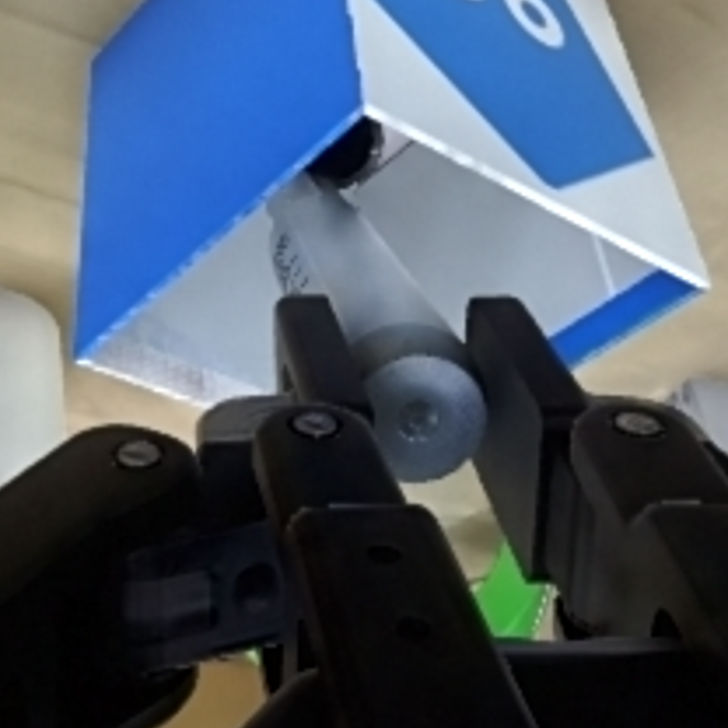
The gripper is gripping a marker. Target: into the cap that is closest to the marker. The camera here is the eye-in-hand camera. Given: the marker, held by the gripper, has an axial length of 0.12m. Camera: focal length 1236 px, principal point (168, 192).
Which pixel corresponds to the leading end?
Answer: (302, 206)
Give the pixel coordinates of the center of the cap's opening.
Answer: (333, 140)
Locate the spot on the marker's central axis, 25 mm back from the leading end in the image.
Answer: (318, 233)
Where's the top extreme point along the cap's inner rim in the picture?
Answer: (334, 100)
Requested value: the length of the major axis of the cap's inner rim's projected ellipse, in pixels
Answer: 81
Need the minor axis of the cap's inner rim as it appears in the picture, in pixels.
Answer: 79
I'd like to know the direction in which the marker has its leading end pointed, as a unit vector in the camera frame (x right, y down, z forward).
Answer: [-0.02, -0.20, 0.98]
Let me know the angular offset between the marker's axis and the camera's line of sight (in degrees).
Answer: 14
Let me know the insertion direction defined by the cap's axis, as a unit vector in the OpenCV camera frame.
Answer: [0.02, -0.17, 0.98]
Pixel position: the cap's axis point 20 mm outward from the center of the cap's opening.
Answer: (344, 154)
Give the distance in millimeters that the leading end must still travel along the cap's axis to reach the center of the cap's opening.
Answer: Can't tell exactly when looking along the axis: probably 0 to 16 mm. A look from the side would help.
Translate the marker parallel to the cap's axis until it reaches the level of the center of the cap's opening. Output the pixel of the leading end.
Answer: (301, 203)
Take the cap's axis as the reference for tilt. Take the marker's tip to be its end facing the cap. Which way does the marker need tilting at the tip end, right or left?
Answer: Right
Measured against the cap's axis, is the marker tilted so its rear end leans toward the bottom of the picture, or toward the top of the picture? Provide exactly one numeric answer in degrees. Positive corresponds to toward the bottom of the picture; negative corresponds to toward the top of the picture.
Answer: 1
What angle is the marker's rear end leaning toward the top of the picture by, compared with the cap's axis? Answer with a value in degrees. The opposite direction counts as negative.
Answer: -1
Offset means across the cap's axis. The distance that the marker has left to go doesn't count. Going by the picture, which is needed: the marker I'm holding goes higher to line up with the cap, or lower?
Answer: higher
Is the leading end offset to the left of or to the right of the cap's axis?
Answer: left
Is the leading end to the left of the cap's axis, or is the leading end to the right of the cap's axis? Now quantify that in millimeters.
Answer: 7 mm left
